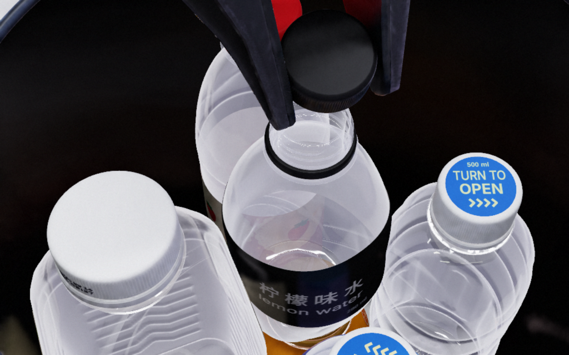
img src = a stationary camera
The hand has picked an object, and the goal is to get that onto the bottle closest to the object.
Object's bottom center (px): (324, 67)
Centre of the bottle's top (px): (312, 116)
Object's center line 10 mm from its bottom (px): (328, 55)
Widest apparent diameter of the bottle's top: 77 px
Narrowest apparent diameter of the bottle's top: 61 px
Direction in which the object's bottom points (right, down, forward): [-0.06, 0.24, 0.97]
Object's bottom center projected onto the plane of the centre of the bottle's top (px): (322, 95)
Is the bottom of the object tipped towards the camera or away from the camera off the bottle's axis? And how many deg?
Away, 19.0 deg
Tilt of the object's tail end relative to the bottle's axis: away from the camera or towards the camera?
Towards
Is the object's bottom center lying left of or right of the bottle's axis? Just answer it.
Right
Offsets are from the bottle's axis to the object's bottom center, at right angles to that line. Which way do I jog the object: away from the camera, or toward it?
toward
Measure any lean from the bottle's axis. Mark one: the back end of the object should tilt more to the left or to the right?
left
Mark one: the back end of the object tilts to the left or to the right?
right
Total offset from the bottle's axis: 9 mm
